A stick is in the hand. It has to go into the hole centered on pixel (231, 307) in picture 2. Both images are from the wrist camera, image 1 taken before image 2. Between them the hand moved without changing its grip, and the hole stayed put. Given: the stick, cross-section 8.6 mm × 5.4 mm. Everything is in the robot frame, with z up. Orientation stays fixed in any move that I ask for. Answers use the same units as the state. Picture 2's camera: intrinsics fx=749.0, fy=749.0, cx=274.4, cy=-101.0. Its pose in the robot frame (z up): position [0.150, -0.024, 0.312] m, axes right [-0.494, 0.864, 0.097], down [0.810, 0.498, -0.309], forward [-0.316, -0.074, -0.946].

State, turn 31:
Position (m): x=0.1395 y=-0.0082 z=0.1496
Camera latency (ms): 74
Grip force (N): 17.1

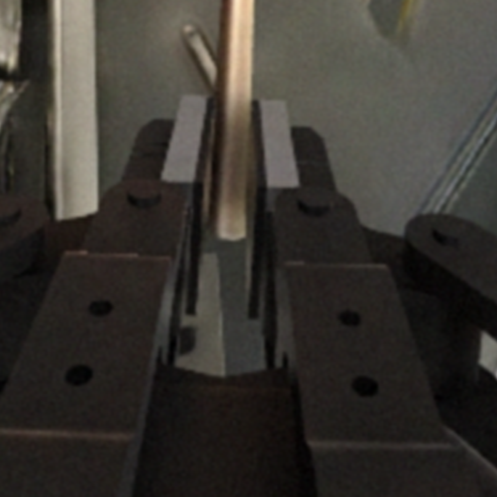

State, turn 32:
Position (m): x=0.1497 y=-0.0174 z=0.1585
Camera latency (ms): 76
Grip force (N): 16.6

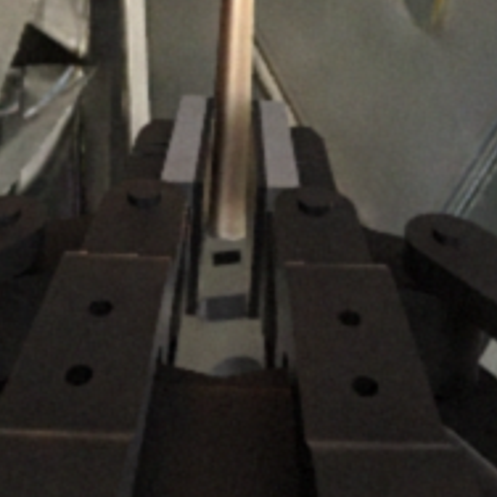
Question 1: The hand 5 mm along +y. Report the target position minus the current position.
x=0.0000 y=0.0050 z=0.0000
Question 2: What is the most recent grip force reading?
16.6 N
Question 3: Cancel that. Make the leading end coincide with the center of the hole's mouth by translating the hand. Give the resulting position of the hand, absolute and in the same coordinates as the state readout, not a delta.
x=0.1612 y=-0.0089 z=0.1520
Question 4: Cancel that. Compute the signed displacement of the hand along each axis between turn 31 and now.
x=0.0102 y=-0.0092 z=0.0089
